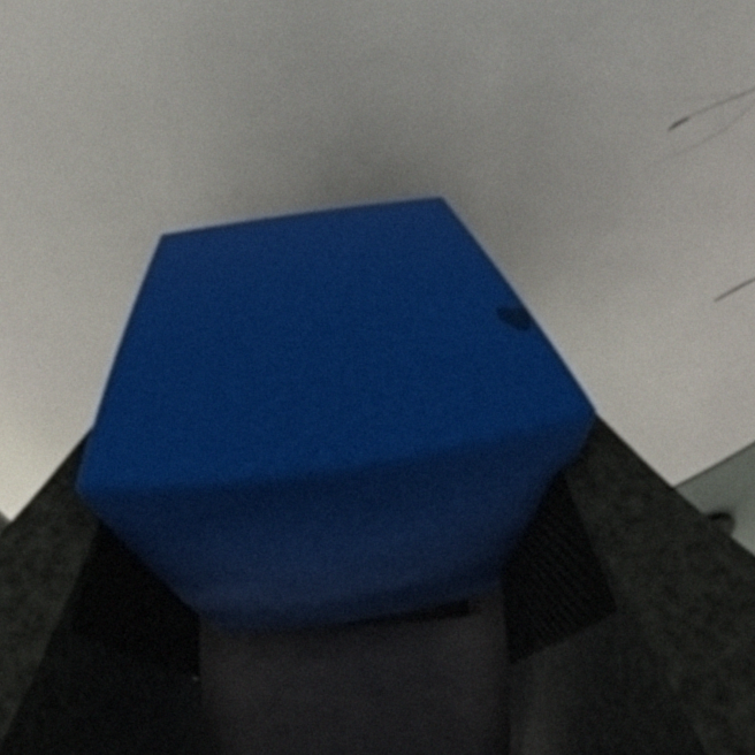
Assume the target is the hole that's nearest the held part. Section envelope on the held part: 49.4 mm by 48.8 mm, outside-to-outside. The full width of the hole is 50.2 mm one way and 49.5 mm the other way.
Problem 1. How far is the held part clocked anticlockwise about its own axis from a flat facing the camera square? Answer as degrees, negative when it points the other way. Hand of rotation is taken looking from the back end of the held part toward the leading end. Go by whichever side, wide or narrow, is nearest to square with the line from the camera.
0
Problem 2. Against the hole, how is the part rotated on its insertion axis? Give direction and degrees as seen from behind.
Anticlockwise 8°
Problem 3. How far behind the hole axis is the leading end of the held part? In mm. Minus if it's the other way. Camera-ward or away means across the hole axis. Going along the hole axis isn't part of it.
-5.1
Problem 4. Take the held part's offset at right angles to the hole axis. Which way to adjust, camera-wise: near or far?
Far.
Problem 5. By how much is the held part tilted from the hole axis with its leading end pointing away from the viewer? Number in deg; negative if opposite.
6
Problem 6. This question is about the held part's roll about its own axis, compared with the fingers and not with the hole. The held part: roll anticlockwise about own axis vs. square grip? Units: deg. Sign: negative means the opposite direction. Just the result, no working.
6
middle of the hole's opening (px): x=357, y=523
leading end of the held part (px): x=343, y=502
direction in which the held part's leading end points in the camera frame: [0.07, 0.81, 0.58]
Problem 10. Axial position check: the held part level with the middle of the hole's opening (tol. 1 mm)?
no
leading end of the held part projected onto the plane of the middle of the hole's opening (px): x=349, y=543
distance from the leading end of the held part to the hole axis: 5.6 mm
